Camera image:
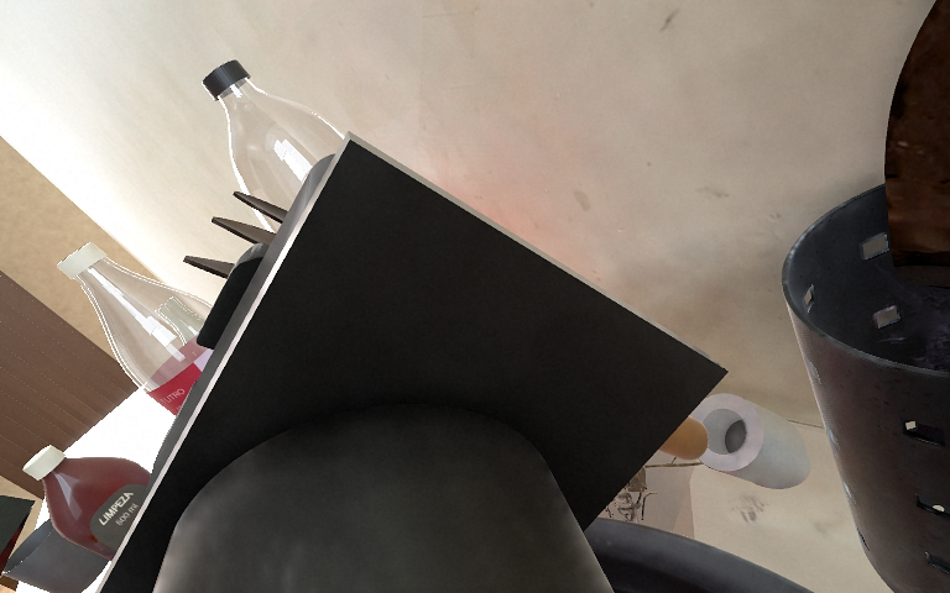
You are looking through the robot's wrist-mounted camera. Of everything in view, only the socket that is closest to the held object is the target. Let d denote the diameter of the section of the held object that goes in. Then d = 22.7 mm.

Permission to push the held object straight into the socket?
No. Tilt the held object's back end 2 deg toward the bottom of the picture and 2 deg toward the viewer, pivoting on its leading end. Move the held object 10.9 mm toward the top of the picture and 4.9 mm away from the viewer. Then slide it straight in.
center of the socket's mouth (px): [722, 431]
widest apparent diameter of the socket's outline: 46 px
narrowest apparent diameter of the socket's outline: 45 px
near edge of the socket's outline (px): [745, 439]
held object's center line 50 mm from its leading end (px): [630, 413]
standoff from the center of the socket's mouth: 33.5 mm
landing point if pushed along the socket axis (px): [725, 452]
